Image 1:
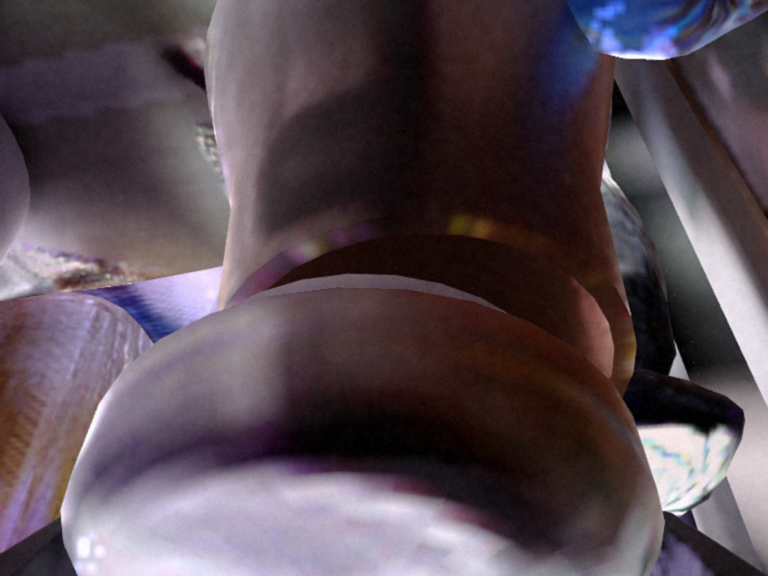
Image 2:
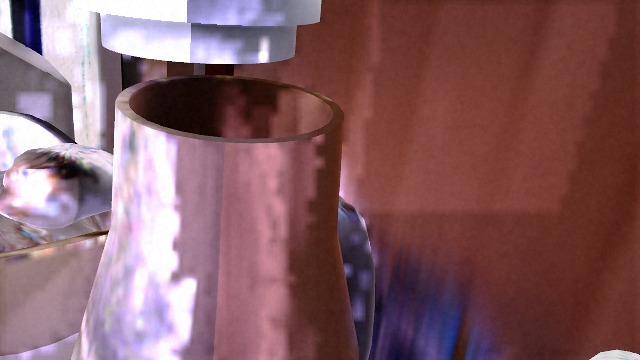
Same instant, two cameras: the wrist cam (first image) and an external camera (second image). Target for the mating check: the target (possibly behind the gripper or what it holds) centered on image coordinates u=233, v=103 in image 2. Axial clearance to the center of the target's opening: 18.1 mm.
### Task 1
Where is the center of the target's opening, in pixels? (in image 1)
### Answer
(421, 379)
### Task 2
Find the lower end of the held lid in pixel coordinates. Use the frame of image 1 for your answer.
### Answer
(366, 429)
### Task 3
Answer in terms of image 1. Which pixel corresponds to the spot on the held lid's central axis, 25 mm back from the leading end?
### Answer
(363, 571)
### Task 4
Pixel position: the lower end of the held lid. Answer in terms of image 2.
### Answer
(201, 47)
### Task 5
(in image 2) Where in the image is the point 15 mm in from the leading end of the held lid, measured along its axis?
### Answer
(201, 2)
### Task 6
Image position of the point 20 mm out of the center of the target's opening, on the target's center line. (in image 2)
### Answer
(236, 47)
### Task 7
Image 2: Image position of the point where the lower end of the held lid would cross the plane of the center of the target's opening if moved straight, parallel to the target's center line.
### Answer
(200, 96)
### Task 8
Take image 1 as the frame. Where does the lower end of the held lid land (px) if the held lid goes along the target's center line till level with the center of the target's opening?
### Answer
(368, 347)
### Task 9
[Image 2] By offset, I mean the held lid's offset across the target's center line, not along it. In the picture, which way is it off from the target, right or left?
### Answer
left
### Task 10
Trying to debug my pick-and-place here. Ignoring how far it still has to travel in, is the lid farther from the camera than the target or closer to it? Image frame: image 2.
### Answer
Farther
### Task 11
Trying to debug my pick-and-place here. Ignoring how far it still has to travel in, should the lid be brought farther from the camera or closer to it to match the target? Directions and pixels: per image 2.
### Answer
Closer
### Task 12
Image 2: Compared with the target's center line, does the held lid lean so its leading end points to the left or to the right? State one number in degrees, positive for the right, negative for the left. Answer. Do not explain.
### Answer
1
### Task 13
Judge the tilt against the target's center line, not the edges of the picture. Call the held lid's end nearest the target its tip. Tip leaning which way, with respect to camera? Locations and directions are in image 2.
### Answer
Toward the camera.
